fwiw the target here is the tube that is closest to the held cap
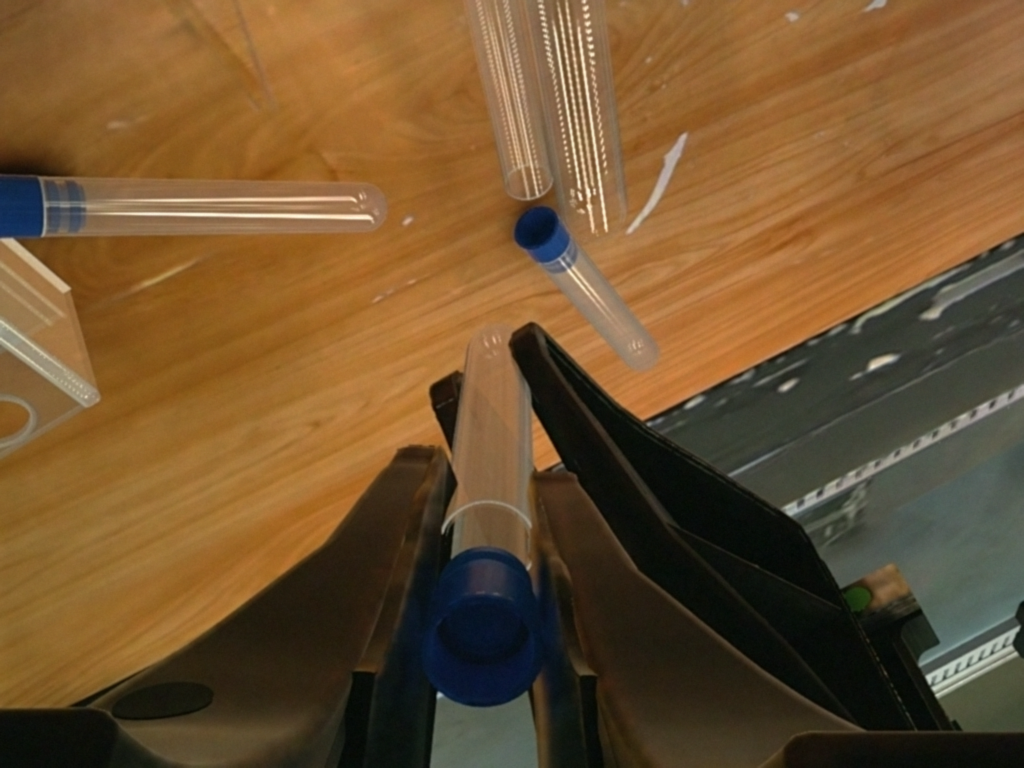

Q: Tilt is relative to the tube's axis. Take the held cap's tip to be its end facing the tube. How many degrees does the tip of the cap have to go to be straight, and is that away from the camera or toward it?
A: 6°, toward the camera
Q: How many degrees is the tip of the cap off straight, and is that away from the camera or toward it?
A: 6°, away from the camera
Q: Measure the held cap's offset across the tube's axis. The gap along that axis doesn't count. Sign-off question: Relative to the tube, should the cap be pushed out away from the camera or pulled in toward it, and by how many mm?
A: In toward the camera, 2 mm
